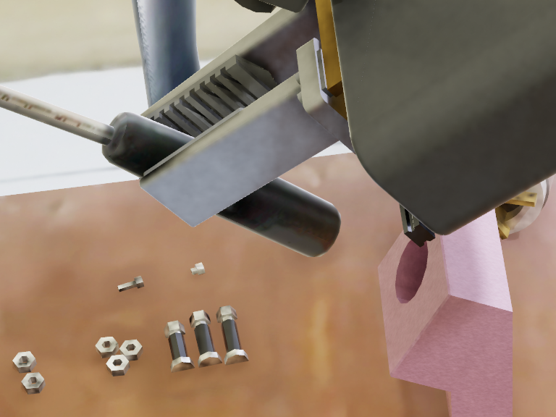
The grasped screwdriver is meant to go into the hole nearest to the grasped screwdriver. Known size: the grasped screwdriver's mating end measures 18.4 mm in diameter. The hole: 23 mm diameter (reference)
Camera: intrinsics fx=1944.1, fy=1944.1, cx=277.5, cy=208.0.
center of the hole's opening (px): [411, 269]
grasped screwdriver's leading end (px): [328, 234]
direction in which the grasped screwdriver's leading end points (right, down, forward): [0.82, 0.36, 0.45]
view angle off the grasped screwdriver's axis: 62°

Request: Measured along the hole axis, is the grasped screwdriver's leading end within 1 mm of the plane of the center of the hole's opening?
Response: no
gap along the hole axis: 33.2 mm
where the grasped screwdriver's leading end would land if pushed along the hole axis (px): [424, 260]
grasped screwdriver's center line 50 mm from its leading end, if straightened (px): [178, 192]

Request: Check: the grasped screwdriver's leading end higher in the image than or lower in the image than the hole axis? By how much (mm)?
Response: higher, 3.7 mm

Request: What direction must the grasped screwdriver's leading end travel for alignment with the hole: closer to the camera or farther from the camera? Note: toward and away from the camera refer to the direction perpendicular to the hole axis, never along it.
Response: farther

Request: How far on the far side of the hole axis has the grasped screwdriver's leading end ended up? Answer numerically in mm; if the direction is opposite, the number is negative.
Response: -8.2

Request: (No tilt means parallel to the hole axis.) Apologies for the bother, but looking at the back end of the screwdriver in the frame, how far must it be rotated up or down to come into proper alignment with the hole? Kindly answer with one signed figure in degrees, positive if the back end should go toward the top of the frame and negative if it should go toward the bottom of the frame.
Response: -7°

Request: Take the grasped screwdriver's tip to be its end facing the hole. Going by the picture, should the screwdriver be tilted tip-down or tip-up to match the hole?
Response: tip-up

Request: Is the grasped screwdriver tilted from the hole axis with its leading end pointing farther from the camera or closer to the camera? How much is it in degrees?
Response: farther, 8°

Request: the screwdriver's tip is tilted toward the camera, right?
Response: no
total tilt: 11°
